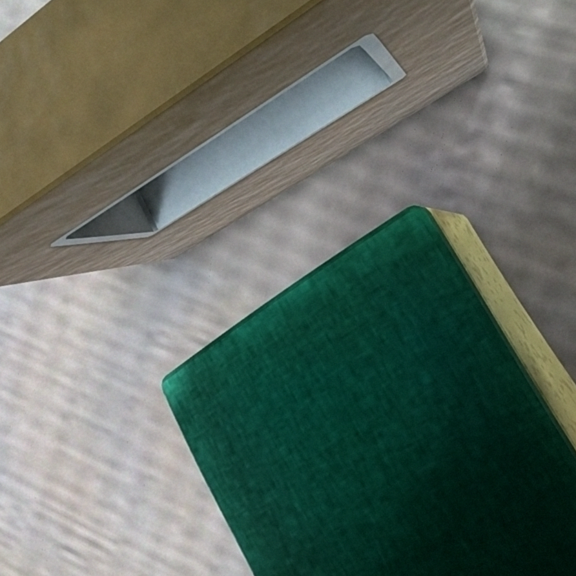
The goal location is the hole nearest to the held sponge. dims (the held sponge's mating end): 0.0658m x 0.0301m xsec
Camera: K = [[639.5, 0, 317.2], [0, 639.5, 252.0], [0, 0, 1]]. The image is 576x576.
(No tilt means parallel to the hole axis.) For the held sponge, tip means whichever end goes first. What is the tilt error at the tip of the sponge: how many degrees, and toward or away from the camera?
11° away from the camera
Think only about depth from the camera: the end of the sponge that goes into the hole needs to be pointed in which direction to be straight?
Toward the camera
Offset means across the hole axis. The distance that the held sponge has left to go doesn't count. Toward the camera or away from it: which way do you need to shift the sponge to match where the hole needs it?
Away
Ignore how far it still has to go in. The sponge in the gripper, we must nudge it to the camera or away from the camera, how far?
Away from the camera, 1.6 mm.
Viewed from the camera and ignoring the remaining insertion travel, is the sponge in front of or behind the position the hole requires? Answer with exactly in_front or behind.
in_front
